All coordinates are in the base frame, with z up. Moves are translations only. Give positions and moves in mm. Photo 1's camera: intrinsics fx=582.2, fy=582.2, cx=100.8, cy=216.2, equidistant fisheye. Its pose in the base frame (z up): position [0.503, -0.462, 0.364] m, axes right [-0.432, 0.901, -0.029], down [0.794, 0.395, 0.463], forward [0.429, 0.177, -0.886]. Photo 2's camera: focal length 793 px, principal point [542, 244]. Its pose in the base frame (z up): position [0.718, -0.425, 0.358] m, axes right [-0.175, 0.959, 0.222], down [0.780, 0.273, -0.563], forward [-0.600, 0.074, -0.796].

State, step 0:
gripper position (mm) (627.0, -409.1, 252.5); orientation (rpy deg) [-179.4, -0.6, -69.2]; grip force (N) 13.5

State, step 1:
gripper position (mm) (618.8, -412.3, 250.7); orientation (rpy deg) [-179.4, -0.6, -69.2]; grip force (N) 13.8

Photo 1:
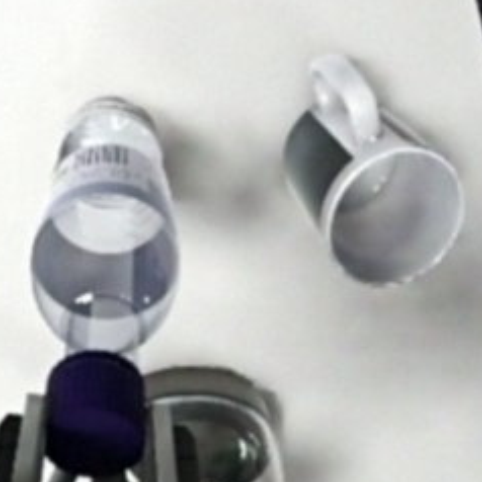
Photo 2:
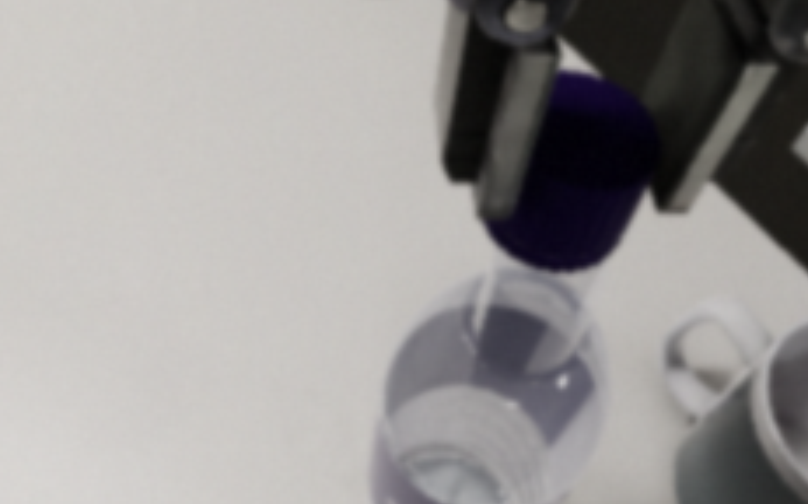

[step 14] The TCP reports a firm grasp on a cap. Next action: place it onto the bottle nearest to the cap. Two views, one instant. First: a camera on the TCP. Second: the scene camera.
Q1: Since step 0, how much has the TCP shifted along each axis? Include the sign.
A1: (-8.2, -3.2, -1.8)
